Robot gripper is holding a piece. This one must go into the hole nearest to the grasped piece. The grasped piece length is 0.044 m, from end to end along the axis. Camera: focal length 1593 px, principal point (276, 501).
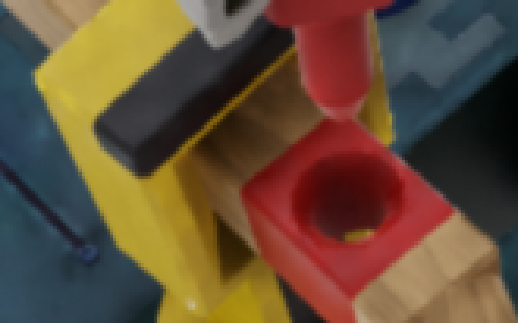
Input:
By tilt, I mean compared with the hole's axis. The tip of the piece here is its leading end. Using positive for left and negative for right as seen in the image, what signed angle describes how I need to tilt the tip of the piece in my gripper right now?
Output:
-2.8°
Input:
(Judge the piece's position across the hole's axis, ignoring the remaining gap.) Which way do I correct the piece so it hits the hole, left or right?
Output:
left
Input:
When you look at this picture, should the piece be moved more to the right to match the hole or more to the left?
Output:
left
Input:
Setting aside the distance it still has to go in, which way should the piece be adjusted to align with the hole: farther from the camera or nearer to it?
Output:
Farther
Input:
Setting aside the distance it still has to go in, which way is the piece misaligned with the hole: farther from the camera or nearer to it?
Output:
Nearer
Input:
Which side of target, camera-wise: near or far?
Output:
Near.
